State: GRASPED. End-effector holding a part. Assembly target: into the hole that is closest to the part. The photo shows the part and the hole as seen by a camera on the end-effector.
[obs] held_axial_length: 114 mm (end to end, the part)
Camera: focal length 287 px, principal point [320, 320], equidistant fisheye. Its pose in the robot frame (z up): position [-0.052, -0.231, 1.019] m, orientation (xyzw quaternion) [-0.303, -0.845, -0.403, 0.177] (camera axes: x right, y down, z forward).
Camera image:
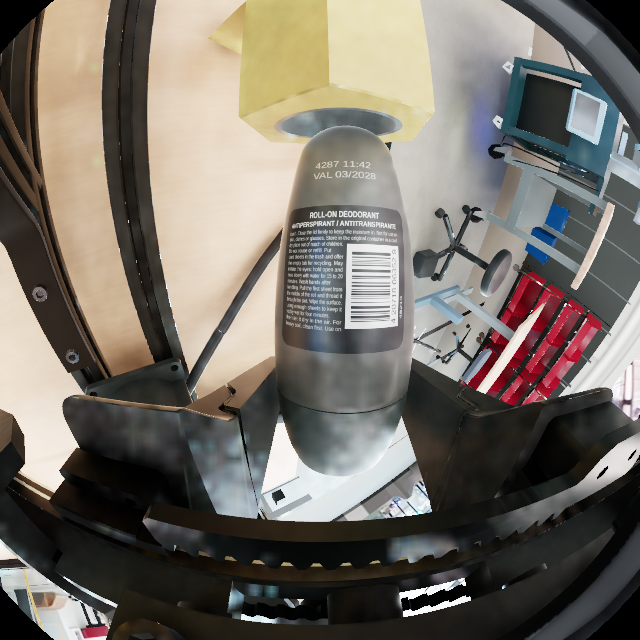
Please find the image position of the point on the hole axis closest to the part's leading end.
[338, 127]
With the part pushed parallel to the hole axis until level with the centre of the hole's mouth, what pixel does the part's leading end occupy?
[345, 127]
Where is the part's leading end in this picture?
[345, 129]
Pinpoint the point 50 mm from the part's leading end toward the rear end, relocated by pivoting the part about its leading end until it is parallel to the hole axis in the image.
[345, 276]
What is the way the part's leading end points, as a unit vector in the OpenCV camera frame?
[0.01, -0.98, -0.20]
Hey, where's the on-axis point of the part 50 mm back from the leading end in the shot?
[345, 280]
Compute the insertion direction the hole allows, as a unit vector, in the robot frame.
[-0.58, -0.74, -0.33]
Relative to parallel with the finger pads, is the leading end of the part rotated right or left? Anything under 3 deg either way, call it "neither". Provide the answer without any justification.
neither
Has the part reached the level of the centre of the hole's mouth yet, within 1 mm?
Yes
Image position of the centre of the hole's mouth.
[338, 125]
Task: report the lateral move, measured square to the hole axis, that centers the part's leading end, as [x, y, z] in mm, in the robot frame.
[2.4, -2.1, 0.4]
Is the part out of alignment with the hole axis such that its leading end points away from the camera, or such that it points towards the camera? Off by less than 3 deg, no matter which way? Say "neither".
Away
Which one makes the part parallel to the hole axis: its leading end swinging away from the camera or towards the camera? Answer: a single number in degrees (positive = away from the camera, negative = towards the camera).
-8.8
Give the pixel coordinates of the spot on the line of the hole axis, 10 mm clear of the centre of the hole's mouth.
[338, 154]
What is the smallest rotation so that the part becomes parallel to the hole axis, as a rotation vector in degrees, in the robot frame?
[-6, 3, 5]
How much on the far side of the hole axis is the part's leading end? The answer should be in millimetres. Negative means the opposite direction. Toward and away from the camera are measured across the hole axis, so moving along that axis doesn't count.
2.4
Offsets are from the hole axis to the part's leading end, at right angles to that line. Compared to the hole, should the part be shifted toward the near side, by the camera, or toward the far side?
Toward the near side, 2.4 mm.
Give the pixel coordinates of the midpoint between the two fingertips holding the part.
[337, 365]
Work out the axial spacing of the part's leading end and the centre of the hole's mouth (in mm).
0.6 mm
